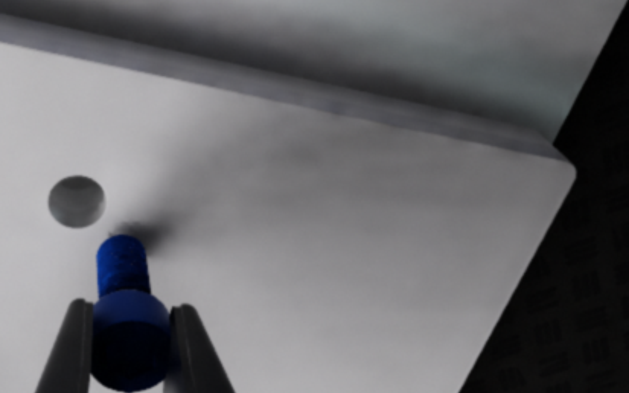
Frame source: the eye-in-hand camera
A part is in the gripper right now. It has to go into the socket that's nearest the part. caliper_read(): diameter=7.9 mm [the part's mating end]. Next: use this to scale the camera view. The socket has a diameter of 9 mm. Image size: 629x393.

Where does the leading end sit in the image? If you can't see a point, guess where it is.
(120, 254)

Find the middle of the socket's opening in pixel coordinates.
(77, 202)

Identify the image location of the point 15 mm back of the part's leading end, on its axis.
(125, 305)

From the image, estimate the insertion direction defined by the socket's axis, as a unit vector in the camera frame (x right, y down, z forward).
[-0.01, -0.53, 0.85]

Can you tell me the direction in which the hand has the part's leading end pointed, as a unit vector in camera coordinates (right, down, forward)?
[-0.02, -0.54, 0.84]

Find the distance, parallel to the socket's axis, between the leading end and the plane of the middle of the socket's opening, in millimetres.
1.6 mm

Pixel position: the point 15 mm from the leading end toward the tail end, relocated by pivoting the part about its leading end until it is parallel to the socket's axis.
(125, 305)

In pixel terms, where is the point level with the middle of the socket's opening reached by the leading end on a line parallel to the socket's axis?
(120, 249)

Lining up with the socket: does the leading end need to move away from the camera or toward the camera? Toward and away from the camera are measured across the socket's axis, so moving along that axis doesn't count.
toward
